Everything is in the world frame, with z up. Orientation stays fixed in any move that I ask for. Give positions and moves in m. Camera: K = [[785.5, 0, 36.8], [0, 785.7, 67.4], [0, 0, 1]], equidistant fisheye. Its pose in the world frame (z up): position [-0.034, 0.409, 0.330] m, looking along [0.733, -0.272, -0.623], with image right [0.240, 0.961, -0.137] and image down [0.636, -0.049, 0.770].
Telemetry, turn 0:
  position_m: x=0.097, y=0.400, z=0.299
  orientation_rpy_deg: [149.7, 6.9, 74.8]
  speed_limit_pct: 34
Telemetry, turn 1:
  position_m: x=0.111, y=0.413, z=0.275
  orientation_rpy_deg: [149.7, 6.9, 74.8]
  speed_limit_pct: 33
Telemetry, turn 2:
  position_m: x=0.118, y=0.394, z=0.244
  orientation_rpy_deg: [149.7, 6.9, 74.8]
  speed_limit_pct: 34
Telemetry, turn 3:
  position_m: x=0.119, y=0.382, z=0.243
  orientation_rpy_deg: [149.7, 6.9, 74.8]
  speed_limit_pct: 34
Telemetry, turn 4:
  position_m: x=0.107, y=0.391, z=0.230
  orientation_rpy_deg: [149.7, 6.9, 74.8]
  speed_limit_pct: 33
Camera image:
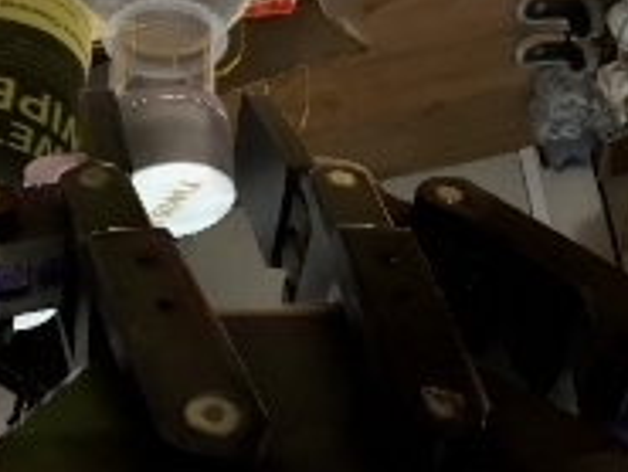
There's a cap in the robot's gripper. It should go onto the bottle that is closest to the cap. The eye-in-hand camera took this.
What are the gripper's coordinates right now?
x=0.107, y=0.391, z=0.230

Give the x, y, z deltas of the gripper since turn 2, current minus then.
x=-0.011, y=-0.003, z=-0.014

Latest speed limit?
33%
